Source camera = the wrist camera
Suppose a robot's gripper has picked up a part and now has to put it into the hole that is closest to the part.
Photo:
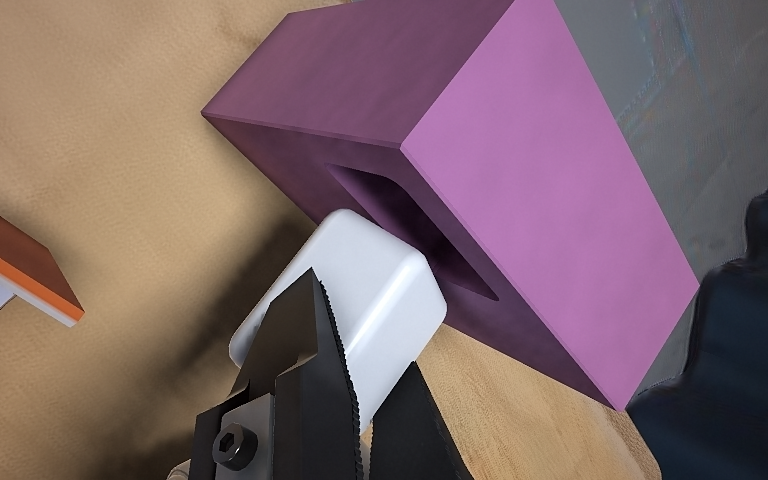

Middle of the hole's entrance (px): [412, 233]
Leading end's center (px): [401, 255]
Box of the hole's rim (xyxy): [318, 160, 505, 305]
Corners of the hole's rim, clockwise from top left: [318, 160], [395, 178], [505, 305], [424, 271]
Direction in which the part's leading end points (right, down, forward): [0.59, -0.78, 0.21]
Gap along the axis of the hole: 1.9 mm
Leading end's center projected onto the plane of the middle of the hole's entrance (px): [406, 248]

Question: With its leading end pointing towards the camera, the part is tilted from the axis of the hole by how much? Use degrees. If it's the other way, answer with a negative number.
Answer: 0

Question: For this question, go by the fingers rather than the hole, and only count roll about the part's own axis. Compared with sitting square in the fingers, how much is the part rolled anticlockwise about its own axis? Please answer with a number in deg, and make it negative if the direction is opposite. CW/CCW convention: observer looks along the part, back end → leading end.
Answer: -25

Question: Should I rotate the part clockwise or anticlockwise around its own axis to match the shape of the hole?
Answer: Anticlockwise

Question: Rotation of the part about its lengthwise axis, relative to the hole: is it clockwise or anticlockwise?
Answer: Clockwise

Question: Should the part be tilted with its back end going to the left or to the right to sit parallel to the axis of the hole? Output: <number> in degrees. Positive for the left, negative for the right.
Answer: 0

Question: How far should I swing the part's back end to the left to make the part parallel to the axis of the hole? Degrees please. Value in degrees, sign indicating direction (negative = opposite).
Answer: 0

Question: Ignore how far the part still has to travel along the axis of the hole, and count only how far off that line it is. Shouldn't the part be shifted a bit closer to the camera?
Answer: Yes

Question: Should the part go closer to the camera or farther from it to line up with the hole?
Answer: Closer
